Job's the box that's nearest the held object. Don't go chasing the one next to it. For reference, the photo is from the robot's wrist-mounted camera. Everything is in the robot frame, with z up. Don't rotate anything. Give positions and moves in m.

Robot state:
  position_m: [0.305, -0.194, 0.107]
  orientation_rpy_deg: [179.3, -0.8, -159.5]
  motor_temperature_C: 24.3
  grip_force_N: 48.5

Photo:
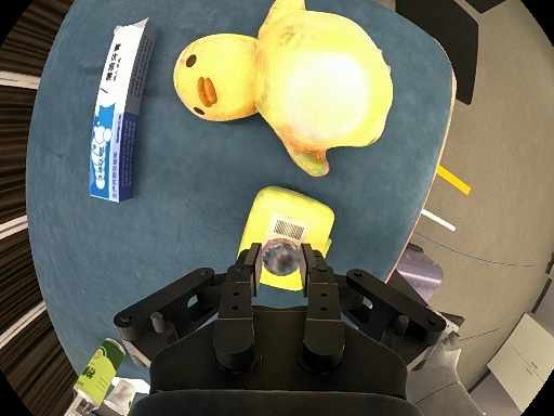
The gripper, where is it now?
[0.305, -0.194, 0.107]
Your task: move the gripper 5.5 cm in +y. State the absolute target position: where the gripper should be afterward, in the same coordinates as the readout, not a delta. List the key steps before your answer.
Now at [0.305, -0.194, 0.107]
Move by [0.000, 0.055, 0.000]
x: 0.305 + 0.000 = 0.305
y: -0.194 + 0.055 = -0.139
z: 0.107 + 0.000 = 0.107
Answer: [0.305, -0.139, 0.107]
